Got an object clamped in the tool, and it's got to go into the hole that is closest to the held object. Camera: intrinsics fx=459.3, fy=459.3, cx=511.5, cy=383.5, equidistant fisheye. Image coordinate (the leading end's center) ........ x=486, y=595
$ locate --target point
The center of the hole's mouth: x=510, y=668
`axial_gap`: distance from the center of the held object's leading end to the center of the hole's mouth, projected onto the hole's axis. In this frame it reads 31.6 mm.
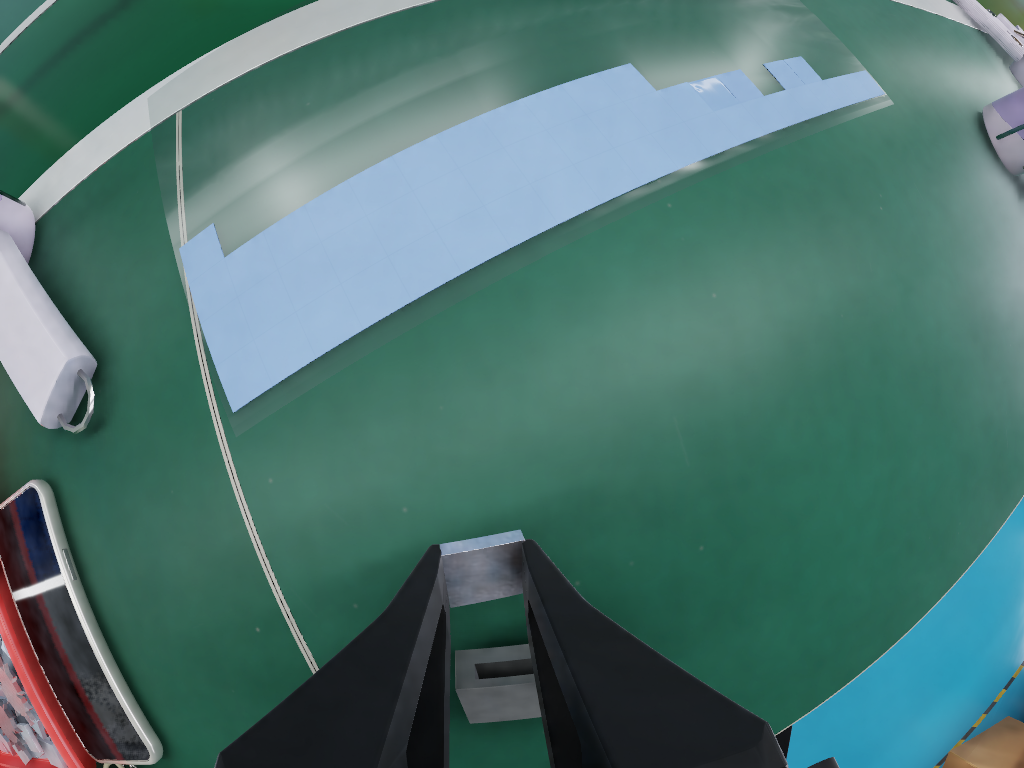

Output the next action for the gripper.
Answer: Tilt the object's rear end 4° left, pivoting on its leading end. Turn it 11° clockwise, as seen from its rear end. Shift the object 3 mm right and 6 mm towards the camera. Then guide it straight in.

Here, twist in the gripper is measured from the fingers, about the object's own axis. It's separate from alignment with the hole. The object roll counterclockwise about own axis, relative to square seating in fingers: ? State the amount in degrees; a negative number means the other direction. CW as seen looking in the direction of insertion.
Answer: 10

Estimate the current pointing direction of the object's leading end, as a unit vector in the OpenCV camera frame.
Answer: [0.02, 0.91, 0.42]

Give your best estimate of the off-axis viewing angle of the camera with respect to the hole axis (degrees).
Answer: 28

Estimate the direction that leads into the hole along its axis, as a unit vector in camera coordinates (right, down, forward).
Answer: [0.08, 0.89, 0.44]

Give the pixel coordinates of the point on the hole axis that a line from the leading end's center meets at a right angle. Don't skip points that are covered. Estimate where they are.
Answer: x=500, y=611

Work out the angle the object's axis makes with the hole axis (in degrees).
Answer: 4
